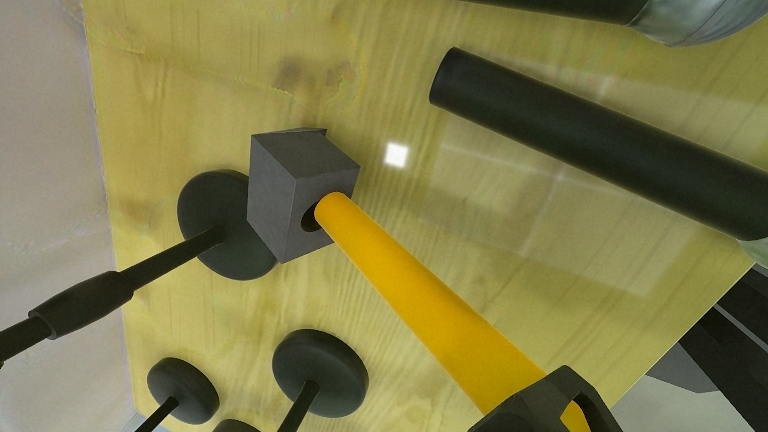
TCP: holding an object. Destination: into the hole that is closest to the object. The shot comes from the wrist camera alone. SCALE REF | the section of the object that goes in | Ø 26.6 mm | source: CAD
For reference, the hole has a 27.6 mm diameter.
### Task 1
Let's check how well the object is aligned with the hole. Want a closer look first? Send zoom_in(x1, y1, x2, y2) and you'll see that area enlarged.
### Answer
zoom_in(280, 140, 470, 330)
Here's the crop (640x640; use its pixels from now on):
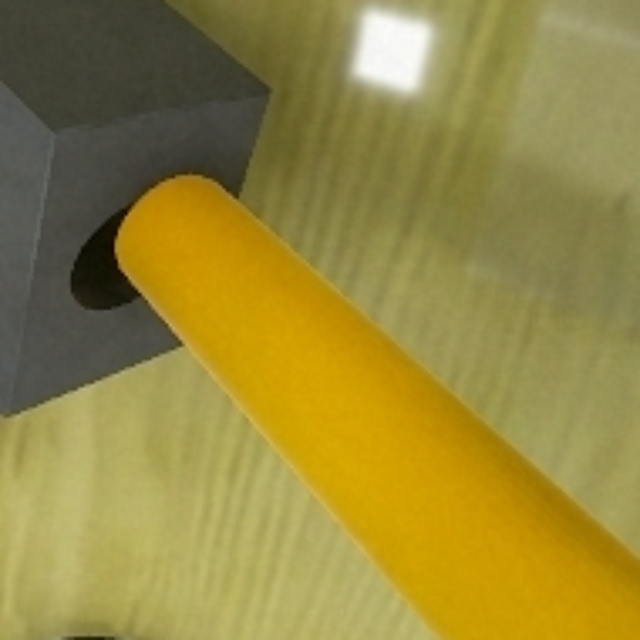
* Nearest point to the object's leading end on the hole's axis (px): (135, 256)
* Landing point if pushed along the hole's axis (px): (162, 219)
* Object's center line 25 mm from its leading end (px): (245, 303)
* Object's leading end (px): (164, 221)
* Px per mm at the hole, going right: 5.3
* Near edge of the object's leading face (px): (139, 194)
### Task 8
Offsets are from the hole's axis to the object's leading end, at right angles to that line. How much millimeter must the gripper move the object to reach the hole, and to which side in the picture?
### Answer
8.7 mm to the left
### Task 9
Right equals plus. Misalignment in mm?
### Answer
8.7 mm
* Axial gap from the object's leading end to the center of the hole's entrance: 0.8 mm
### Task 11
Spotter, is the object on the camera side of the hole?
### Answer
Yes
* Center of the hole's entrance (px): (132, 254)
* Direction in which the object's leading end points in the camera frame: [-0.67, -0.61, 0.43]
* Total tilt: 1°
